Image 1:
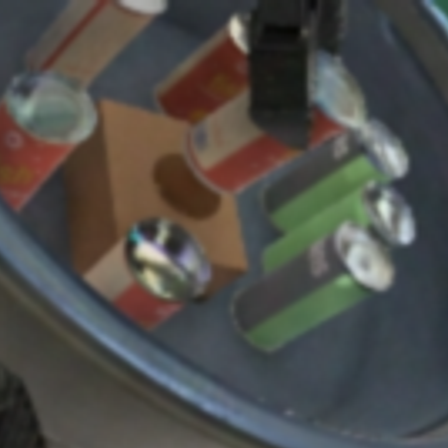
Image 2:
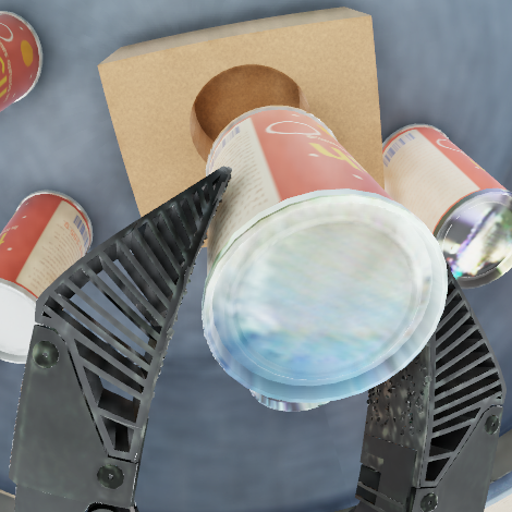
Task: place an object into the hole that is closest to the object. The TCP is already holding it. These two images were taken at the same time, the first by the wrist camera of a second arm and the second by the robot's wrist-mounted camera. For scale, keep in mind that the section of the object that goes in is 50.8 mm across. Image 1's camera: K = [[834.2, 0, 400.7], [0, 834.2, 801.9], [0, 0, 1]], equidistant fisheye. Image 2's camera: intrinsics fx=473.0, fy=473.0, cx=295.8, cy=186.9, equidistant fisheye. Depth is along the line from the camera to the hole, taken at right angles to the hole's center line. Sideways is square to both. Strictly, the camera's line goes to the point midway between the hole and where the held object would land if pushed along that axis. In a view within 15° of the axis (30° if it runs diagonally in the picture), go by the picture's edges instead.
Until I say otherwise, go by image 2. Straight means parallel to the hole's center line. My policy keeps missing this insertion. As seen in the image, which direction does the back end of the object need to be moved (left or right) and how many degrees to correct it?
Left, 2 degrees
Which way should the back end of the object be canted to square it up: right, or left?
It should be canted left.
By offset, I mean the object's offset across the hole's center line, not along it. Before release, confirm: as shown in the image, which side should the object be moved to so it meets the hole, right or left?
Left
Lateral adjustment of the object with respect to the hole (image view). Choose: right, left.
Left
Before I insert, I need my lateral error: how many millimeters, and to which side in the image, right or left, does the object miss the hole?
5.4 mm, right
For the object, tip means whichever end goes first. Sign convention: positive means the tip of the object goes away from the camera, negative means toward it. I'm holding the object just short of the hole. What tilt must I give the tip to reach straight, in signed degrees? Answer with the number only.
-5
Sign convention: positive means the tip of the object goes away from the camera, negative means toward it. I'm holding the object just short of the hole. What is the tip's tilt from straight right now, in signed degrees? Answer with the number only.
5
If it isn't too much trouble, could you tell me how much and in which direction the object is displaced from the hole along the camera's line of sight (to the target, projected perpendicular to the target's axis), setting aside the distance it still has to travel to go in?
8.6 mm away from the camera
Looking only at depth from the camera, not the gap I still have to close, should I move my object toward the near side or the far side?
Toward the near side.
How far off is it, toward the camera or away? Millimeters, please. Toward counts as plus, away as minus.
-8.6 mm
